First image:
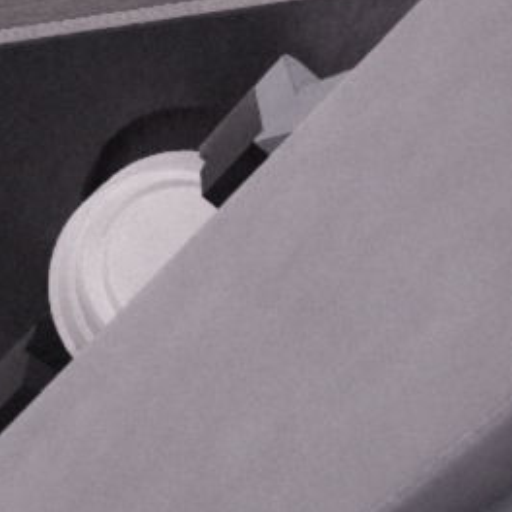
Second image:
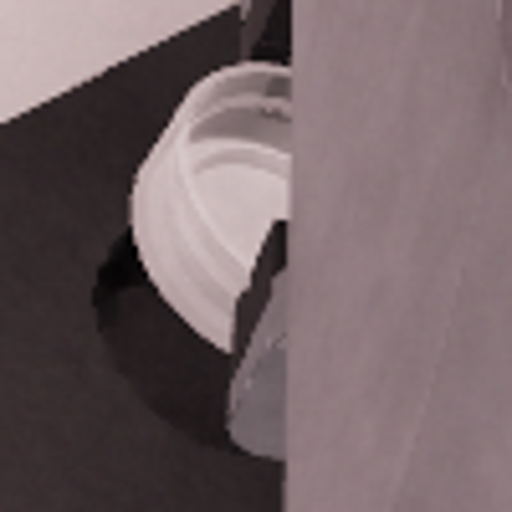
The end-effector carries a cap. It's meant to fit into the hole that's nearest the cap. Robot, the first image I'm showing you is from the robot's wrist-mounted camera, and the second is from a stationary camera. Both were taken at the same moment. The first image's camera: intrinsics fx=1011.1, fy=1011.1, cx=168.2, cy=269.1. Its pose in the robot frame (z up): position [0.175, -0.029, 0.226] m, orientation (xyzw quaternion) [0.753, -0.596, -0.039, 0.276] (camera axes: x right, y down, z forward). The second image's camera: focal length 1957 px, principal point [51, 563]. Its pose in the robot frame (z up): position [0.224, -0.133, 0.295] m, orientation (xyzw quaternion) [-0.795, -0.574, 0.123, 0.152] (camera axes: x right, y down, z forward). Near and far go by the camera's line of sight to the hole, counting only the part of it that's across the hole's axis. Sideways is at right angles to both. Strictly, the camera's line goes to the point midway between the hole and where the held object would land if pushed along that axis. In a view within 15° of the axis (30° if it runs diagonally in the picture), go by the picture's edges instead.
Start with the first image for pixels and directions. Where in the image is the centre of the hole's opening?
[192, 219]

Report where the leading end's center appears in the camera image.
[191, 265]

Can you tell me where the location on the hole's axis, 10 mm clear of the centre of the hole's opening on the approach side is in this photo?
[181, 242]

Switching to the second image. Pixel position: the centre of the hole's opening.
[226, 334]

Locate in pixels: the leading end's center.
[259, 255]

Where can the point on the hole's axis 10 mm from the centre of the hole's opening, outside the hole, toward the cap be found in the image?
[269, 281]

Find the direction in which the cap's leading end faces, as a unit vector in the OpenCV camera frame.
[-0.41, 0.46, 0.79]

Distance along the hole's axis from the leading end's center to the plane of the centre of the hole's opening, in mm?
12.7 mm

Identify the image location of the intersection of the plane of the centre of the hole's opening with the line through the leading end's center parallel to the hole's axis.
[205, 322]

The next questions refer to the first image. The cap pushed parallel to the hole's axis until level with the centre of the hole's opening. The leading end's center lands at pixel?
[203, 234]

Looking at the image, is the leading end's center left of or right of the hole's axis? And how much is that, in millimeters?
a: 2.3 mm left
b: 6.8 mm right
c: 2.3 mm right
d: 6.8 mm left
c

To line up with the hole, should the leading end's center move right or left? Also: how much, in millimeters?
2.3 mm left

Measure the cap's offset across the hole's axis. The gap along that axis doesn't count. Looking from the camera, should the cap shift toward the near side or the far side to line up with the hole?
Near side
